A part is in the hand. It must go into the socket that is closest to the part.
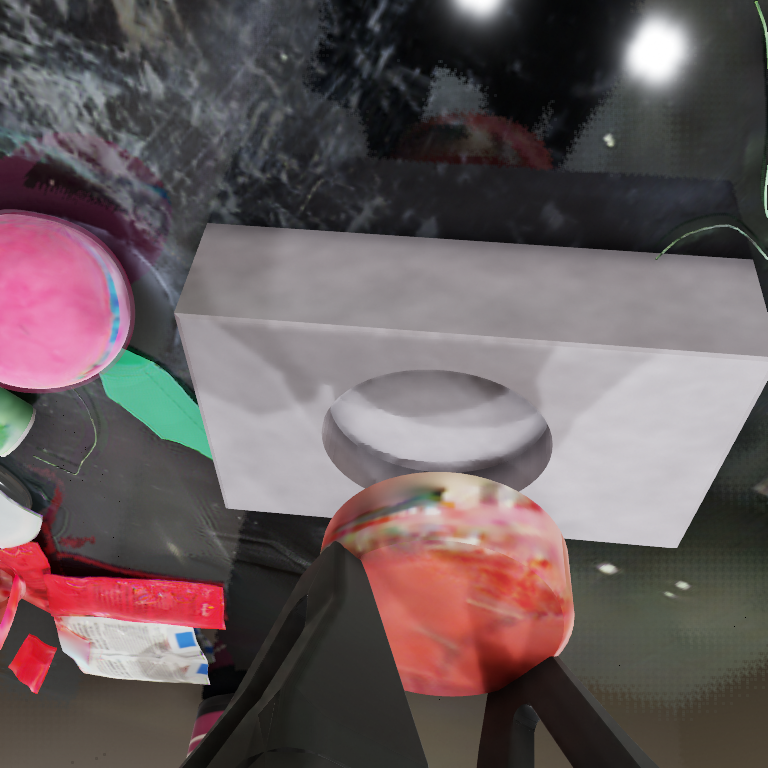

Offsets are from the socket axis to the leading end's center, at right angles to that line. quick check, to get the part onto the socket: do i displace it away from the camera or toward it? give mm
toward the camera, 0.7 mm

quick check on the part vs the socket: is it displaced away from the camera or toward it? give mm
away from the camera, 0.7 mm

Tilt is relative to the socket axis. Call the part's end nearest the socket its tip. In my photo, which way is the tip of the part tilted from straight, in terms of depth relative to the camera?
Away from the camera

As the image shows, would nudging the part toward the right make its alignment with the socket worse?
Yes

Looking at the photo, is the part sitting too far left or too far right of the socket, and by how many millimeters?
Too far right, 3.6 mm

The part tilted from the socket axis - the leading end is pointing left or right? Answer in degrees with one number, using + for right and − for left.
0
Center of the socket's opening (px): [435, 445]
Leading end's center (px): [443, 556]
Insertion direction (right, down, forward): [0.10, -0.76, 0.64]
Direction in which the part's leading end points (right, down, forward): [0.10, -0.59, 0.80]
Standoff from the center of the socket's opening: 28.6 mm
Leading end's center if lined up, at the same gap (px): [427, 553]
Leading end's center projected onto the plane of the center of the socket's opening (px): [450, 448]
